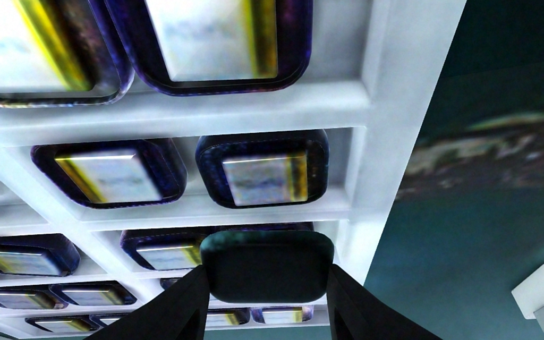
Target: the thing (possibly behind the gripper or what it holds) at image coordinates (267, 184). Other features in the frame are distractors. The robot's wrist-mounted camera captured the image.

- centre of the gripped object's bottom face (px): (267, 267)
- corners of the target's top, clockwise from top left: (219, 162), (306, 155), (308, 202), (235, 208)
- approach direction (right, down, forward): [-0.02, -0.75, 0.67]
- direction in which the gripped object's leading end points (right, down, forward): [0.00, -0.58, 0.82]
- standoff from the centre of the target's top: 23.3 mm
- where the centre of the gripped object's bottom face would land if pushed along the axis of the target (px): (267, 213)

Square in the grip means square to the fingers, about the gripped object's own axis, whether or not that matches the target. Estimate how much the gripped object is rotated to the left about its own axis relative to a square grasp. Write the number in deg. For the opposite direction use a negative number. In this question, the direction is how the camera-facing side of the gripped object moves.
0

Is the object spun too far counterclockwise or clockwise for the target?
Clockwise

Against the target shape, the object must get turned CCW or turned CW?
CCW

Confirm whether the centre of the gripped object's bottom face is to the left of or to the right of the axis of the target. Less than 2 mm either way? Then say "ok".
ok

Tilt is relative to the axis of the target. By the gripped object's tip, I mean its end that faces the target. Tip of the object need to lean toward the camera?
Yes

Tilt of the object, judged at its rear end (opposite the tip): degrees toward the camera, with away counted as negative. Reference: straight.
13°

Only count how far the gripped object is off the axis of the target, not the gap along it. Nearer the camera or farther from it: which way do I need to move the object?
Nearer the camera.

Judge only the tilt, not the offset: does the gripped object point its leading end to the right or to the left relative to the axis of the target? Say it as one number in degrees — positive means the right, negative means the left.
1
